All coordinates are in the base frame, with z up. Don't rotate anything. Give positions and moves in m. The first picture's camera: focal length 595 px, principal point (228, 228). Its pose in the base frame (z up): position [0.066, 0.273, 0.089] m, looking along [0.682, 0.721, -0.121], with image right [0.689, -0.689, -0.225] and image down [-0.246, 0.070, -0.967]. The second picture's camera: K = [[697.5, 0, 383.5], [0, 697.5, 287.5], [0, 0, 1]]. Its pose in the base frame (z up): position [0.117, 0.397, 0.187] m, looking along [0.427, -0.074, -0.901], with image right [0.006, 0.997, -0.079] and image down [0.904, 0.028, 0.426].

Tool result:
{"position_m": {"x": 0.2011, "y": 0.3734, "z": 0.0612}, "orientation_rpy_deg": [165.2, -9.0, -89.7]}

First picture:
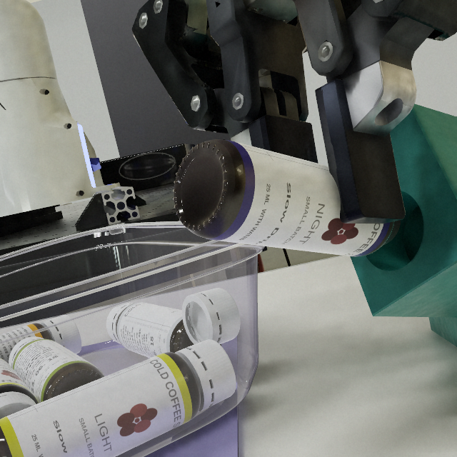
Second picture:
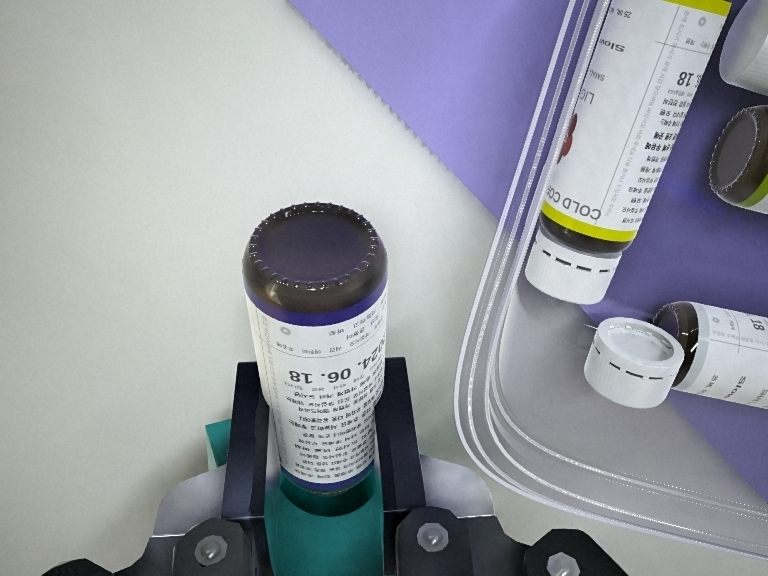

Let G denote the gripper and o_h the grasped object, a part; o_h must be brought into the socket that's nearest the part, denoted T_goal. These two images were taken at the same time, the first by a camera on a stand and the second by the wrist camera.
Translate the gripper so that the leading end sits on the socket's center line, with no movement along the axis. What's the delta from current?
{"x": -0.0009, "y": 0.0001, "z": -0.0025}
